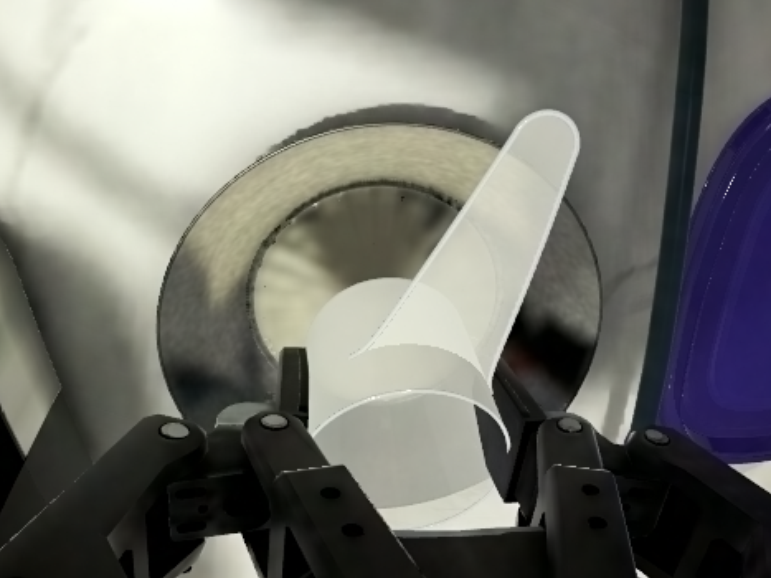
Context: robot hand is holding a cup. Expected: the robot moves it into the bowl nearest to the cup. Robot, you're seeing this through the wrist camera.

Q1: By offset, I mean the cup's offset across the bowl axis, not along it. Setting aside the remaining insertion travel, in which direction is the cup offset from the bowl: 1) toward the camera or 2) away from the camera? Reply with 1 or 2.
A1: 1
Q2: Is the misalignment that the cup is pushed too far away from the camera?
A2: No
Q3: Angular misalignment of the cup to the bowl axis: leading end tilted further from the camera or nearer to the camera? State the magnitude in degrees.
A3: 5 degrees nearer
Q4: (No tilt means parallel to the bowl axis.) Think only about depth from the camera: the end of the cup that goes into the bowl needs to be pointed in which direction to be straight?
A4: Away from the camera
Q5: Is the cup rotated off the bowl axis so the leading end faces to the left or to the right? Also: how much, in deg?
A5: 1 degree right
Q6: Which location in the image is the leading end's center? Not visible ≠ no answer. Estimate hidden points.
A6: [384, 340]
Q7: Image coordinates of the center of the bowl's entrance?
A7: [386, 350]
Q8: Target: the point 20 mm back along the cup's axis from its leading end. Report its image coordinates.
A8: [392, 388]
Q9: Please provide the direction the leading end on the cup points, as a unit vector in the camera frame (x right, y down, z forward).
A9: [-0.01, -0.49, 0.87]
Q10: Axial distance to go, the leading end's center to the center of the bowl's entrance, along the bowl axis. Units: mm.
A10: 4.5 mm
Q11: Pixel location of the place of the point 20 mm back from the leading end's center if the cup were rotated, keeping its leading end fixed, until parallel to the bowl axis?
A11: [392, 382]
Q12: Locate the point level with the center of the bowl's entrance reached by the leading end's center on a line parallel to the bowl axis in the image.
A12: [382, 332]
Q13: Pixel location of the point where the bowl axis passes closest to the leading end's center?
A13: [388, 358]
